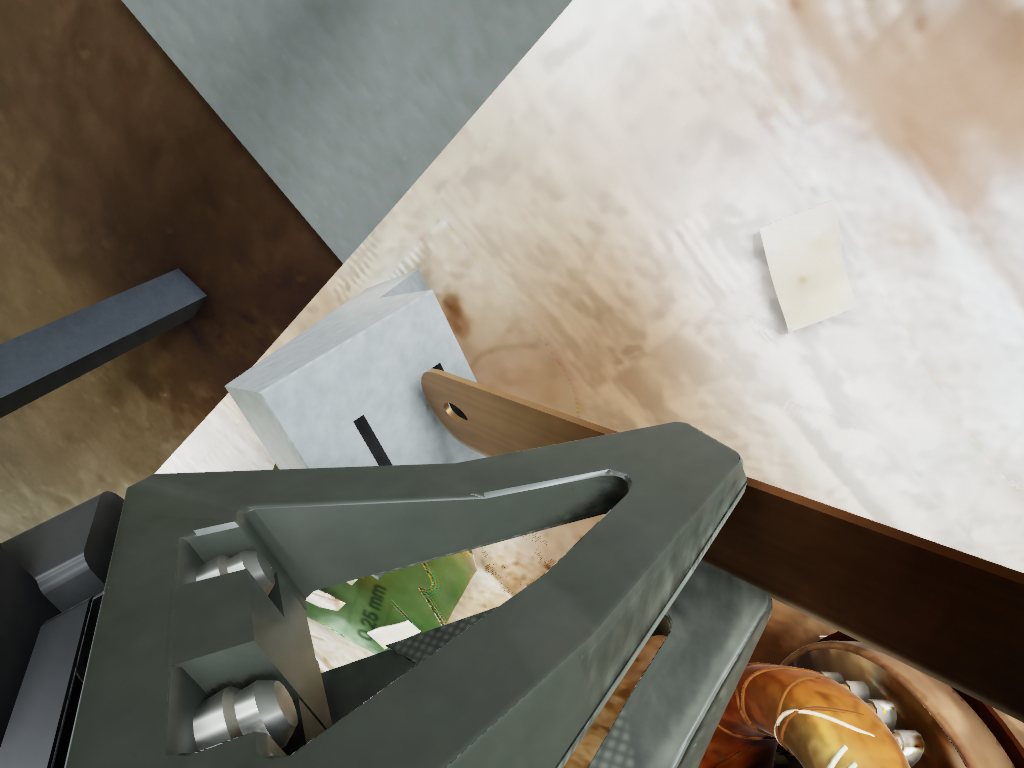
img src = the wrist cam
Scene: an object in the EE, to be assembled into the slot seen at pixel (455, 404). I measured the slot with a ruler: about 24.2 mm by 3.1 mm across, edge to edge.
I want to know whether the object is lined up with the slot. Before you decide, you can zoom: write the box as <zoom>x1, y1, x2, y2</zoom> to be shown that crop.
<zoom>270, 200, 590, 520</zoom>
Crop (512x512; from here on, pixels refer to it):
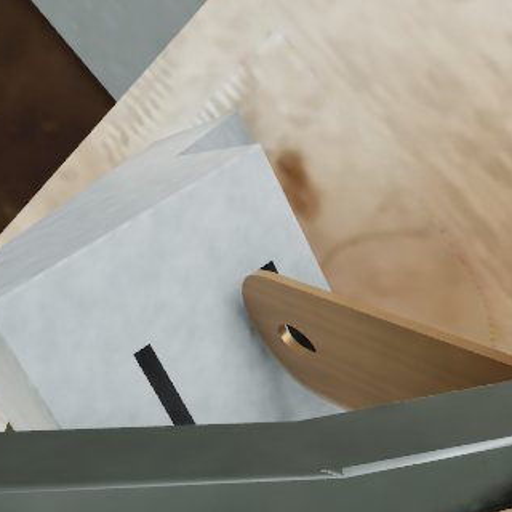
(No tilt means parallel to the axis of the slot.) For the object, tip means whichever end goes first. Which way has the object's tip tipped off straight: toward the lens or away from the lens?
Toward the lens, by 3°.
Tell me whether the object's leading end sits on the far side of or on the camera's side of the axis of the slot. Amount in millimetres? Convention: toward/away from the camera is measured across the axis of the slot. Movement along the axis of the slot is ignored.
camera's side, 10 mm
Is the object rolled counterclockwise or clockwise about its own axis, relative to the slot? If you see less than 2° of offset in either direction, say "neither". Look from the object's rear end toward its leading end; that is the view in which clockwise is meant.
neither
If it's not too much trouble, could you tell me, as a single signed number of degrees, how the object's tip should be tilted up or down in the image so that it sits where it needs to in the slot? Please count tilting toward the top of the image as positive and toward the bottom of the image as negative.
-9°
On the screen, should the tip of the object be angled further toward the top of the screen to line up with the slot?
No
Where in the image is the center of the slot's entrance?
[296, 327]
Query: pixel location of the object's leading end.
[253, 318]
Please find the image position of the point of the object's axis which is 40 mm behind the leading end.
[419, 389]
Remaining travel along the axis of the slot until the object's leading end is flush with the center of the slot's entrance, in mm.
2 mm
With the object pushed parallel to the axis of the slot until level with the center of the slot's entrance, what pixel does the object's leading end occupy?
[246, 317]
